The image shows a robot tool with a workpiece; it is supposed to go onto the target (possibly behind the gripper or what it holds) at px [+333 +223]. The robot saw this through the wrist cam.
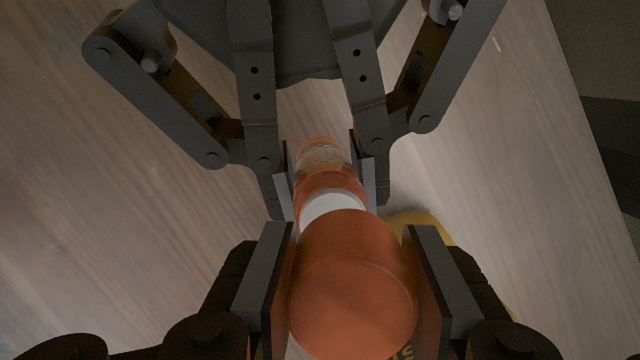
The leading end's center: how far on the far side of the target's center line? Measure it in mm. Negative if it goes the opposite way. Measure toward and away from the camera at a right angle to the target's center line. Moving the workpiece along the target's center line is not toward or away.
-1.3

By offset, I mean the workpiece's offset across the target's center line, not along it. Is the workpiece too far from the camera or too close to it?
Too close to the camera, by 1.3 mm.

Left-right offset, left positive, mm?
-2.2 mm

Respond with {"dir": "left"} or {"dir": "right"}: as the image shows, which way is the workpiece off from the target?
{"dir": "right"}

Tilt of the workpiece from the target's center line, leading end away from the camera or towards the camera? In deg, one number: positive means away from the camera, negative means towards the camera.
-1

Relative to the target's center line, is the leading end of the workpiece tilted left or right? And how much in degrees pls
Right, 4°

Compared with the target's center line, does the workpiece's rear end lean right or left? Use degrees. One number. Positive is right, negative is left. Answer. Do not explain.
-4
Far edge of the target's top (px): (339, 254)
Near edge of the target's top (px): (326, 190)
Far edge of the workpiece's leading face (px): (356, 303)
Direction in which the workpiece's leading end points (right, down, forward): [0.04, -0.29, 0.96]
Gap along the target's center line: 28.8 mm
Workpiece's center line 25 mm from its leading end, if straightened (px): (360, 313)
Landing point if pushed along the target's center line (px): (339, 218)
